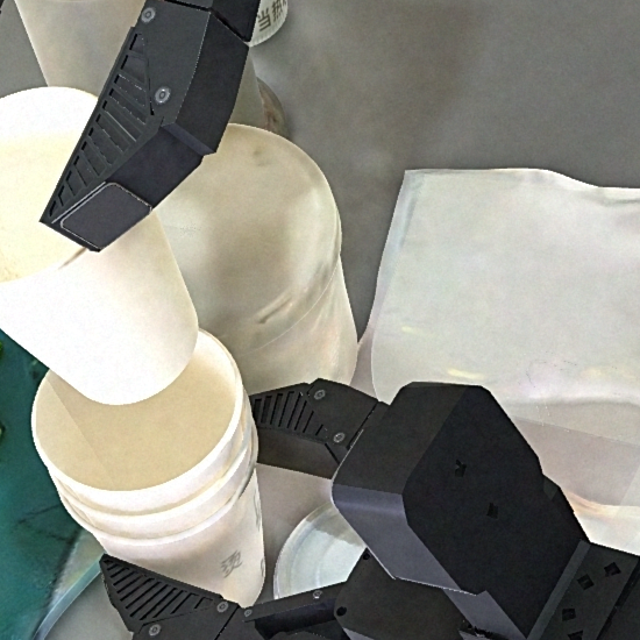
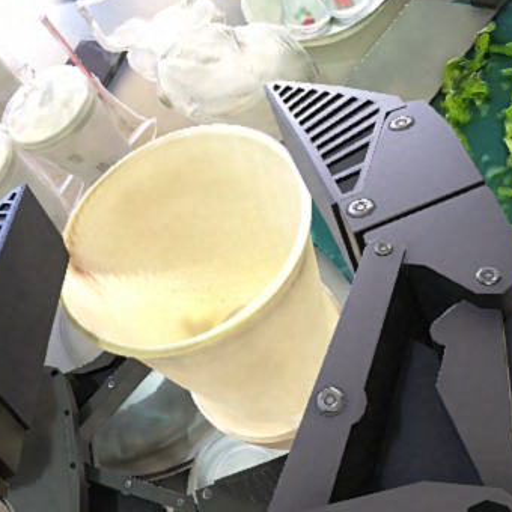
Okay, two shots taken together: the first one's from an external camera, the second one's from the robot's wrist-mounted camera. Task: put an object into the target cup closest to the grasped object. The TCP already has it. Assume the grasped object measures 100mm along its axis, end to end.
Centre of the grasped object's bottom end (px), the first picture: [131, 342]
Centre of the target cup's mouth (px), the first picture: [135, 403]
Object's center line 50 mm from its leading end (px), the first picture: [76, 268]
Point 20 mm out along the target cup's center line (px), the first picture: [121, 372]
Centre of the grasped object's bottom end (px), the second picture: [269, 357]
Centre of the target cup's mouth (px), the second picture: [262, 345]
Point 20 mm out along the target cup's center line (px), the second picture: [247, 332]
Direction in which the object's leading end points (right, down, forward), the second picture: [0.31, 0.66, 0.69]
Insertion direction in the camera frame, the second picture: [0.35, 0.54, 0.77]
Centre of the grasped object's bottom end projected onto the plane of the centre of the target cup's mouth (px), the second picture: [282, 367]
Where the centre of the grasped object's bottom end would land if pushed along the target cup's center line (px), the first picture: [143, 371]

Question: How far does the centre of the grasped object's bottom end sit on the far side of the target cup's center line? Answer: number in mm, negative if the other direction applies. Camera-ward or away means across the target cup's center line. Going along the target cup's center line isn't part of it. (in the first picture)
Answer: +12.1

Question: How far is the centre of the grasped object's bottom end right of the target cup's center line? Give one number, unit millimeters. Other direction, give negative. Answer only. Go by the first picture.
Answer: +7.5

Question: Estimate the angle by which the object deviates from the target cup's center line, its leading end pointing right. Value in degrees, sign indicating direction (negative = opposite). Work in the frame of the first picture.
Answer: +9

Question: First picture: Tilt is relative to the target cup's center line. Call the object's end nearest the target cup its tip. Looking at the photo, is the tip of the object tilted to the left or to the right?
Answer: To the right.
